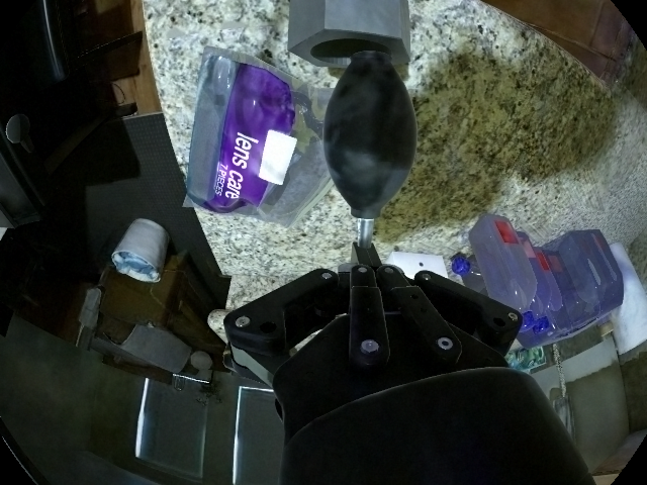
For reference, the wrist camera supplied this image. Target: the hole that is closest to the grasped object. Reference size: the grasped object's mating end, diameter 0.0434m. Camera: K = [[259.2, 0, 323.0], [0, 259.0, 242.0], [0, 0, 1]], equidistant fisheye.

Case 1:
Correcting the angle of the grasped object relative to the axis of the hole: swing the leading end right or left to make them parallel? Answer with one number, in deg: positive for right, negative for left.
1
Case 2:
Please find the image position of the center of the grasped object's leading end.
[371, 57]
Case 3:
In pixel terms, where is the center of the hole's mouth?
[351, 53]
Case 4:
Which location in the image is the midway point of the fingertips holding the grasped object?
[360, 255]
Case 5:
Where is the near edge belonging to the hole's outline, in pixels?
[349, 38]
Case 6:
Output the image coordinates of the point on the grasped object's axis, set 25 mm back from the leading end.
[371, 97]
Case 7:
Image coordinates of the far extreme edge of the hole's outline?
[352, 65]
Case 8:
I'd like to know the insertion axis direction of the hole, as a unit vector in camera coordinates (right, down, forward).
[0.02, -0.93, -0.37]
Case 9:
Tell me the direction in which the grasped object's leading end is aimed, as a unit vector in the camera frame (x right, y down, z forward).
[0.01, -0.93, -0.36]
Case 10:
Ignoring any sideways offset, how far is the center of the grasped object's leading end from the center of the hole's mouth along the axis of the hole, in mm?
3 mm
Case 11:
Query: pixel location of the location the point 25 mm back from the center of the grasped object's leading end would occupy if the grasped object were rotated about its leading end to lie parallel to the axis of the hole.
[370, 97]
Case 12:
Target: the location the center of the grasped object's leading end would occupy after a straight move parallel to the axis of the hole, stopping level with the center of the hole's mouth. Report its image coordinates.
[371, 53]
